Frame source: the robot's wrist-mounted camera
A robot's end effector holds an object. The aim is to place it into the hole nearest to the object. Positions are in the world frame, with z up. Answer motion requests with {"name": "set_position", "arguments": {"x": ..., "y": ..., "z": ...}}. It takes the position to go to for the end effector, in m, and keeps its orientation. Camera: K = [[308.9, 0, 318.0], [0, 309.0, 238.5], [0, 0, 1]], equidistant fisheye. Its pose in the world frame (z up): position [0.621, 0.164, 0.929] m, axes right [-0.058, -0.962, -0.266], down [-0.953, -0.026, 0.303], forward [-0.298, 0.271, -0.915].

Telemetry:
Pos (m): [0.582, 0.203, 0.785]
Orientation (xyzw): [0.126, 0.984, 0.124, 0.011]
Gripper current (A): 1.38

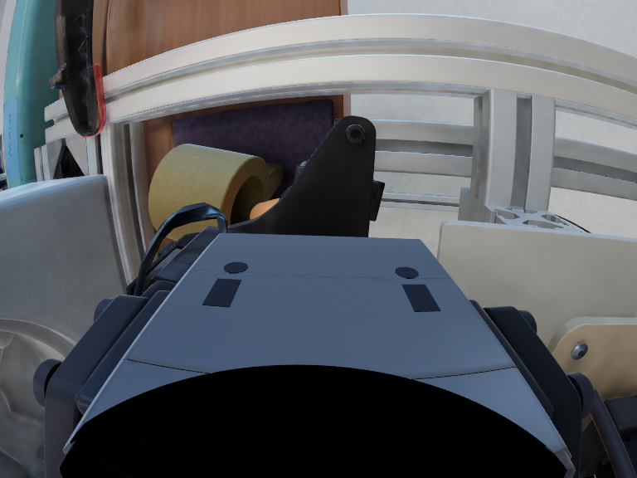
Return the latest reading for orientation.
[0.126, 0.984, 0.124, 0.011]
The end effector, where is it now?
[0.582, 0.203, 0.785]
